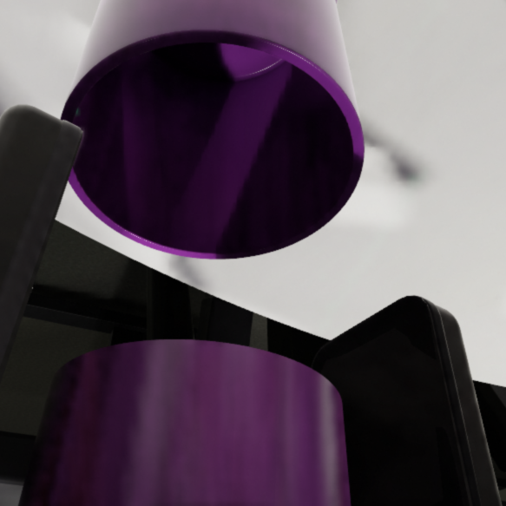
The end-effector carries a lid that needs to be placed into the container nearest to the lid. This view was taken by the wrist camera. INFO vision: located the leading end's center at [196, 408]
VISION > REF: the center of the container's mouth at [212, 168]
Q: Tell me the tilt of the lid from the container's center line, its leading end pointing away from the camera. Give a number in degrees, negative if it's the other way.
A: -1
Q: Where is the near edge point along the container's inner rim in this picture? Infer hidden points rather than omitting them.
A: [219, 43]
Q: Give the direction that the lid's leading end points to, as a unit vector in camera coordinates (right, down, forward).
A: [0.03, -0.77, 0.63]
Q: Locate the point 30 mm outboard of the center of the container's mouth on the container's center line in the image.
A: [201, 362]
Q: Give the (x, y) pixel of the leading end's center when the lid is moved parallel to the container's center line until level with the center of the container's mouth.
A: [211, 168]
